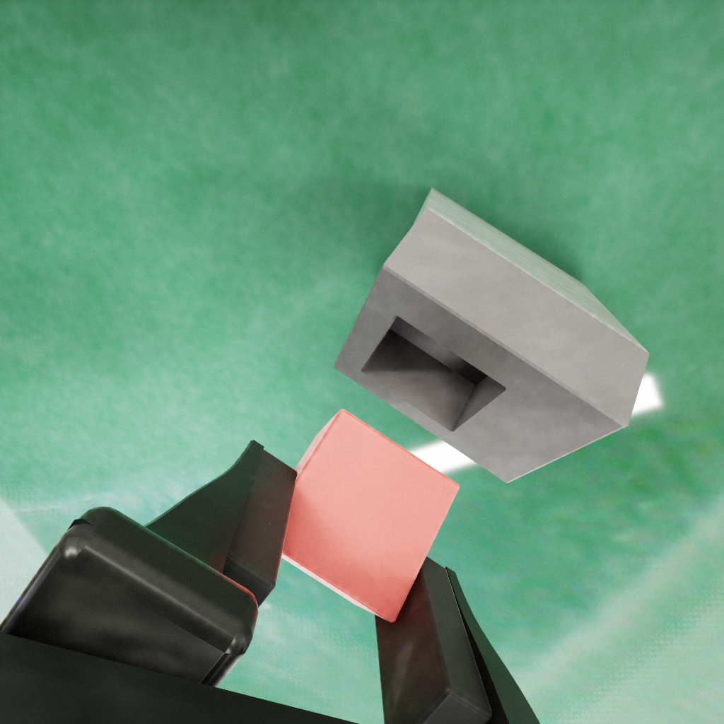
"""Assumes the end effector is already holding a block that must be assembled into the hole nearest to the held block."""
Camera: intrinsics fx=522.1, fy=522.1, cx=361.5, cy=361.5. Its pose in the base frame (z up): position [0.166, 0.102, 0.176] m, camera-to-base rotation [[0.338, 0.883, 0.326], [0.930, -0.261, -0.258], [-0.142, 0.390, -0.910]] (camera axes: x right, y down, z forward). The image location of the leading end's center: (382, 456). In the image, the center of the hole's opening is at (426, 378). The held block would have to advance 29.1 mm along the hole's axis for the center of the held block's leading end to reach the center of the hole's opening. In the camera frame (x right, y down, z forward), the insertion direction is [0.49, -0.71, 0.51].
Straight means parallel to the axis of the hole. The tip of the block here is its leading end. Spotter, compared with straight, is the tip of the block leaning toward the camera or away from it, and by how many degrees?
Toward the camera, 8°
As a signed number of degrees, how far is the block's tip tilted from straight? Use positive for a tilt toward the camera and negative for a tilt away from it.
+8°
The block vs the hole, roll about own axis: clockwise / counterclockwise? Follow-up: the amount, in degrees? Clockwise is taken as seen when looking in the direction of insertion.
clockwise, 4°
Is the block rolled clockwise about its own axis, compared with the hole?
yes
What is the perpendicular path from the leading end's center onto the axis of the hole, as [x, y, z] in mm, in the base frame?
[-0.4, -0.1, 0.1]
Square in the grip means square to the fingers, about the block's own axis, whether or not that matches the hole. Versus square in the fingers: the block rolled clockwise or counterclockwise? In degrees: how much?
counterclockwise, 7°
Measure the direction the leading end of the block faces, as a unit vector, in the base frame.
[-0.39, 0.56, -0.73]
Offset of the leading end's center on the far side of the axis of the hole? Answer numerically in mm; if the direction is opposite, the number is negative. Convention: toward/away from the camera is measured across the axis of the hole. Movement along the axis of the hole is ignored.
+0.3
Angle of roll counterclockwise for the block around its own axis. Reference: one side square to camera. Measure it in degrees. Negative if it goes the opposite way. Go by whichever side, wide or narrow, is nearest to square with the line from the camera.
-10
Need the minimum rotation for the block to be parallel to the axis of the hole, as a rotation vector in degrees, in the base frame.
[-5, -6, -2]
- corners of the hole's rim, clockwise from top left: (394, 314), (507, 388), (452, 432), (360, 370)
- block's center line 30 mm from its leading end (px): (325, 556)
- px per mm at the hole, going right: 3.3
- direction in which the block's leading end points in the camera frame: [0.49, -0.78, 0.39]
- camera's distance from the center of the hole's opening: 16.0 cm
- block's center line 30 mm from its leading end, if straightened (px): (324, 553)
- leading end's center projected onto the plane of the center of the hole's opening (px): (427, 379)
